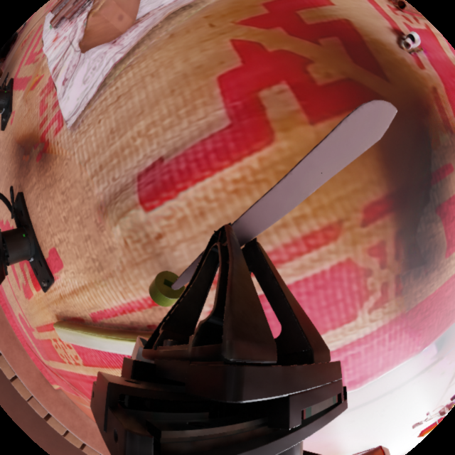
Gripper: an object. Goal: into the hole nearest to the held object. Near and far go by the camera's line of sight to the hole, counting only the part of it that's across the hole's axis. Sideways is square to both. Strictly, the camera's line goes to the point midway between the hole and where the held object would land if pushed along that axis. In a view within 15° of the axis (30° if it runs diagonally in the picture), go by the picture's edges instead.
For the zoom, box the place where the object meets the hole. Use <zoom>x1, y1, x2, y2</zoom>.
<zoom>130, 240, 230, 340</zoom>
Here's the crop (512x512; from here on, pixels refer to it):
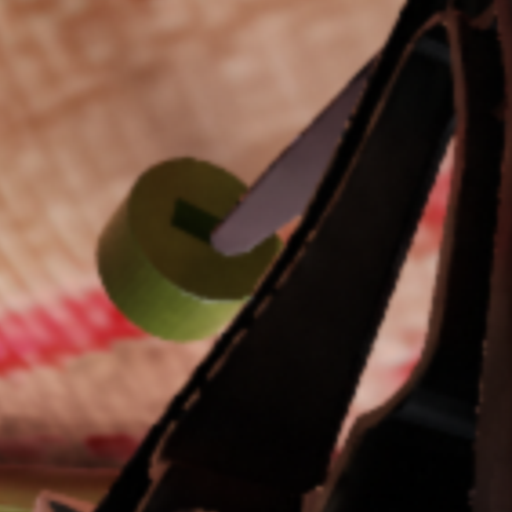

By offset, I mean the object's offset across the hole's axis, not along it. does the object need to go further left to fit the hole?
yes

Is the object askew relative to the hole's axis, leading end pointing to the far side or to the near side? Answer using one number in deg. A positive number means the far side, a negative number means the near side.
4

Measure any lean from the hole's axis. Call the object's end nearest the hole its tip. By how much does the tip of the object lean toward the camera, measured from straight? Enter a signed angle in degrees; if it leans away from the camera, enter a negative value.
-4°

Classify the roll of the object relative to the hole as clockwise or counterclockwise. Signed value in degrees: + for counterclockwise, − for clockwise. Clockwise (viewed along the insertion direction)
6

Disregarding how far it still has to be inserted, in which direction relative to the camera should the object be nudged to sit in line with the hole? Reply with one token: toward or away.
away

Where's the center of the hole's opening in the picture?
x=206, y=227

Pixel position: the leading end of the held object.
x=219, y=249

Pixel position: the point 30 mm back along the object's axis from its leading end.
x=311, y=176

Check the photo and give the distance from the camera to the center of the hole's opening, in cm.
17.8 cm

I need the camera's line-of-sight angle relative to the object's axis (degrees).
35°

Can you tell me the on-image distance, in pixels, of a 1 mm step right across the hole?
5.9

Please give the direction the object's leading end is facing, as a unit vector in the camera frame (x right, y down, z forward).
[-0.64, 0.57, 0.52]

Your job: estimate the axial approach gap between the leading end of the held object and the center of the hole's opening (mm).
2 mm

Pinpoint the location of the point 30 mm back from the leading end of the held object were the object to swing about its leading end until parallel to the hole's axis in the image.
x=304, y=155

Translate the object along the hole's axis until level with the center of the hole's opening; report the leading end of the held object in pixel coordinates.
x=214, y=255
